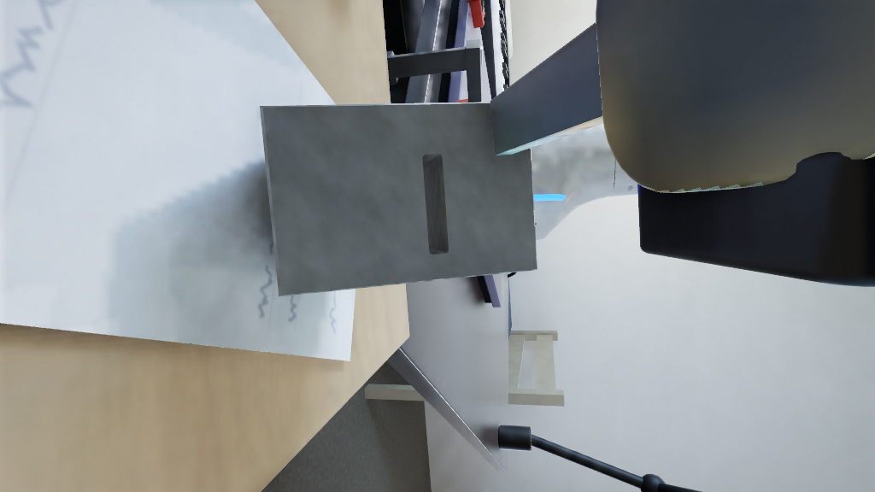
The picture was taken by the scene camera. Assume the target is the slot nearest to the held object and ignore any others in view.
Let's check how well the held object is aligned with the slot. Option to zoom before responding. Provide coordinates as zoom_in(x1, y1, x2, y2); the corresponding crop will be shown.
zoom_in(370, 0, 770, 400)
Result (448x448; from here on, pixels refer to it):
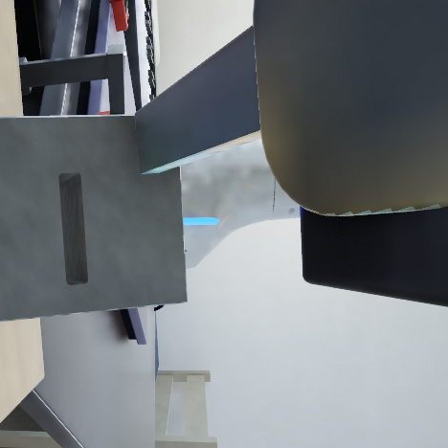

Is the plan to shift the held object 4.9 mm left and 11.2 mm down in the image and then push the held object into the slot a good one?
No. Twist the held object 2° clockwise, as seen from its rear end. Then make that move, and push it straight in.
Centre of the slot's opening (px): (73, 229)
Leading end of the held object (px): (147, 142)
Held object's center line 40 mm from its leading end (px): (386, 13)
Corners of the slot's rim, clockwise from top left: (58, 173), (80, 172), (88, 283), (66, 285)
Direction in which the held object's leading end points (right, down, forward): [-0.21, -0.07, 0.97]

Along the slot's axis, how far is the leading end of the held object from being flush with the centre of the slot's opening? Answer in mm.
Unclear when looking along the axis: roughly 23 to 34 mm. A side view would settle it.
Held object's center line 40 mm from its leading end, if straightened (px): (386, 6)
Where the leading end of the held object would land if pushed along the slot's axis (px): (98, 170)
